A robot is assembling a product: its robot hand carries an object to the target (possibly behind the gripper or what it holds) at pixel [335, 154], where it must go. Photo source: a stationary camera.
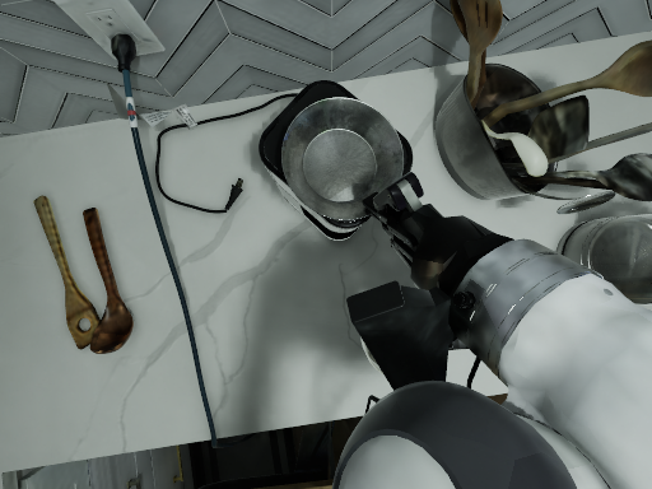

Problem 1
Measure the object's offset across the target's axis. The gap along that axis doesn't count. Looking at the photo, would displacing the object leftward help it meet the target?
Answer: Yes
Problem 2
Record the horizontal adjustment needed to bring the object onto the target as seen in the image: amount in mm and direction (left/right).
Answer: 6 mm left
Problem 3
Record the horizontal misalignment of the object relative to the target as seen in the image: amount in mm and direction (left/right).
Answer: 6 mm right
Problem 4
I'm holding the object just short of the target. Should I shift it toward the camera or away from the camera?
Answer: I should shift it away from the camera.
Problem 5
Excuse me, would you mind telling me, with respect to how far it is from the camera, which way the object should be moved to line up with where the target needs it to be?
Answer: Farther from the camera
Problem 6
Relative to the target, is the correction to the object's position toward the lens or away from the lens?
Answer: Away from the lens
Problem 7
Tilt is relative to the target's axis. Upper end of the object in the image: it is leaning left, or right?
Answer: right
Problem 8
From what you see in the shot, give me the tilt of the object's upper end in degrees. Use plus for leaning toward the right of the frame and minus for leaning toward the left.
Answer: 6.2°
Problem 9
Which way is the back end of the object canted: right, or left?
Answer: It's canted right.
